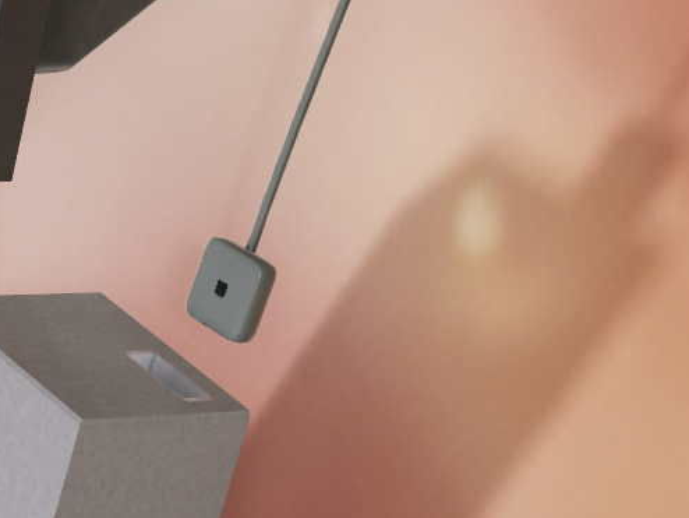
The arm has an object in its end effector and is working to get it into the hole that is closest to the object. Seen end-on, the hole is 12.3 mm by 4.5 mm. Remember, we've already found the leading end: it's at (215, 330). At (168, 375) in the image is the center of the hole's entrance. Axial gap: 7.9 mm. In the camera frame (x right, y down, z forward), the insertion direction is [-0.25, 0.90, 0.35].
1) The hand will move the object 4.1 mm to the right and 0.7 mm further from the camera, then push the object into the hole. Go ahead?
No. That move goes the wrong way. Tilt the object's tail end 4° to the left and 7° nearer to the camera, pivoting on its leading end. Roll it 3° clockwise, as seen from its tail end. Shift the object 4.1 mm to the left and 0.7 mm further from the camera. Then slide it straight in.
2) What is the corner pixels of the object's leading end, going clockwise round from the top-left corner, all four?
(179, 311), (198, 313), (251, 349), (233, 347)
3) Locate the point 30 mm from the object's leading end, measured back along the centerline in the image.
(299, 110)
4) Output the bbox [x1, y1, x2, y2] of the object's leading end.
[179, 311, 251, 349]
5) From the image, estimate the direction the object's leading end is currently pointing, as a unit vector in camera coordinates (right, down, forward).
[-0.34, 0.91, 0.23]
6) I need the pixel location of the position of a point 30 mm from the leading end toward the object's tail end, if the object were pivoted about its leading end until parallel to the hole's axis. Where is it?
(279, 111)
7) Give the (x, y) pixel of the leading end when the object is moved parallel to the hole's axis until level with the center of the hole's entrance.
(199, 386)
